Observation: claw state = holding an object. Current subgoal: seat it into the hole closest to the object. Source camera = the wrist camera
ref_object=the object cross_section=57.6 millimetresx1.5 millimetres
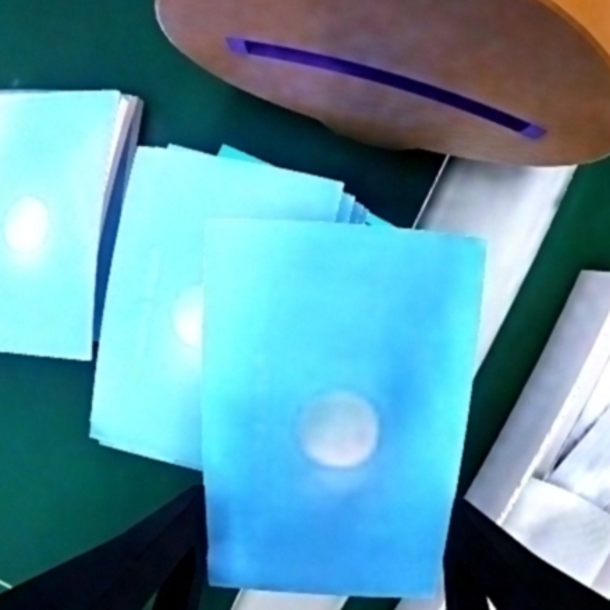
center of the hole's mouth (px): (388, 79)
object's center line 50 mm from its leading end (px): (332, 459)
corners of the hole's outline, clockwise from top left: (243, 40), (531, 124), (519, 132), (248, 53)
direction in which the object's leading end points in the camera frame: [0.06, -0.95, -0.31]
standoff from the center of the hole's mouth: 35 mm
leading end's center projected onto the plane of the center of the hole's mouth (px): (393, 72)
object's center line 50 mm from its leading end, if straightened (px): (285, 450)
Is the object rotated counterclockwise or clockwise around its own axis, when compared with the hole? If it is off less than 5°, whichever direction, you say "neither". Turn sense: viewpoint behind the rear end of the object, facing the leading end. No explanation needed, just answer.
neither
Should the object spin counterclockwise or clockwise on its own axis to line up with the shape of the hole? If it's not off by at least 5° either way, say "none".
none
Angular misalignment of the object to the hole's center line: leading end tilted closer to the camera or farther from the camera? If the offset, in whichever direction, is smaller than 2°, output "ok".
ok
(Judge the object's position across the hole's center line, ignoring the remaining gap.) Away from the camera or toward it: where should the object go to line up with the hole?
Away from it
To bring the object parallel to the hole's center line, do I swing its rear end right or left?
left
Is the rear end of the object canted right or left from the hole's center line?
right
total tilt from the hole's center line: 12°
